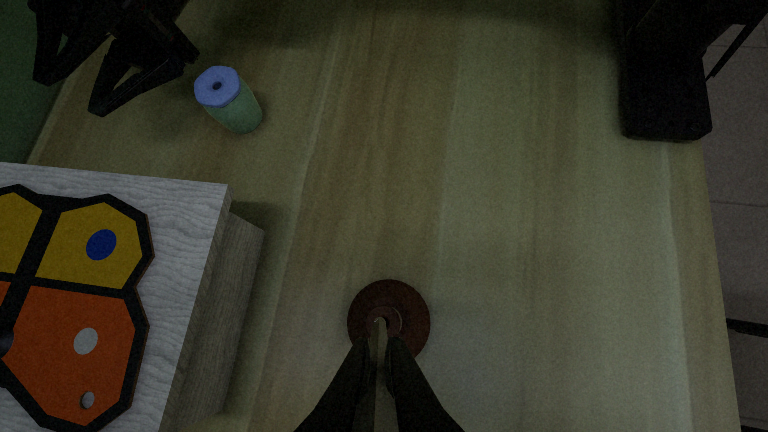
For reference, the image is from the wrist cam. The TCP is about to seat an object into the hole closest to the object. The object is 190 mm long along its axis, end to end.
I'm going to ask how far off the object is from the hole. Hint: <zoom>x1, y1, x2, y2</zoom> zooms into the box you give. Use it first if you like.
<zoom>330, 280, 430, 380</zoom>
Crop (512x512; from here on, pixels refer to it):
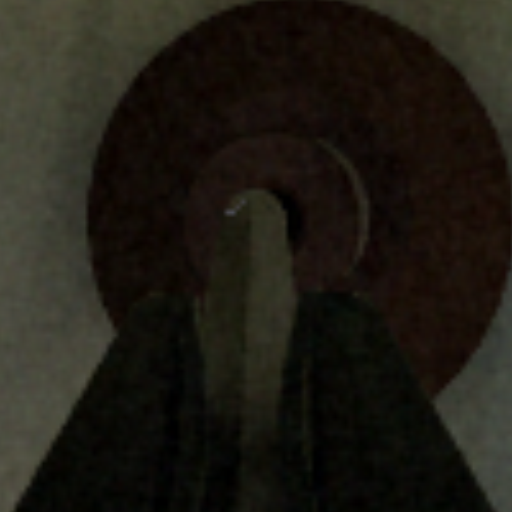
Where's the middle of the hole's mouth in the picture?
x=268, y=222
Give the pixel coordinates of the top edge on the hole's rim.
x=268, y=184
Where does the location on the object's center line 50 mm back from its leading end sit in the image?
x=252, y=276
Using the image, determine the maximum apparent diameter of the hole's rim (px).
77 px
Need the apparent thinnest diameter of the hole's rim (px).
72 px
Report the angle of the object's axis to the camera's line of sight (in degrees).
6°
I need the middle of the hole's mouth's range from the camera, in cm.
25.0 cm
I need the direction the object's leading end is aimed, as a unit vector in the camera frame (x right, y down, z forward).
[-0.01, 0.20, 0.98]
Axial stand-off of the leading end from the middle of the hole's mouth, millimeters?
Can't tell exactly from nearly end-on: probably 19 to 45 mm. A look from the side would settle it.
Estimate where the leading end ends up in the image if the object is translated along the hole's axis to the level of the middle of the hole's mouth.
x=278, y=209
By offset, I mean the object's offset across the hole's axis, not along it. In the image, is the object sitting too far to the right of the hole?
Yes
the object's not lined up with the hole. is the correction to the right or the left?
to the left
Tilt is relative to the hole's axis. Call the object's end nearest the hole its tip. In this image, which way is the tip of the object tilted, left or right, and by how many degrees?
Left, 5 degrees
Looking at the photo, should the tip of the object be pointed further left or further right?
It should be pointed further right.
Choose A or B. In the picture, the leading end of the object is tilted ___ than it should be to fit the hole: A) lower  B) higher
B
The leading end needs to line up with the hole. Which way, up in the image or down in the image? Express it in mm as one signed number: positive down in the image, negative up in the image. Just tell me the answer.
+1.7
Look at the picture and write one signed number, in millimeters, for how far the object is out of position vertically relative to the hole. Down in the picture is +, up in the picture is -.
-1.7 mm
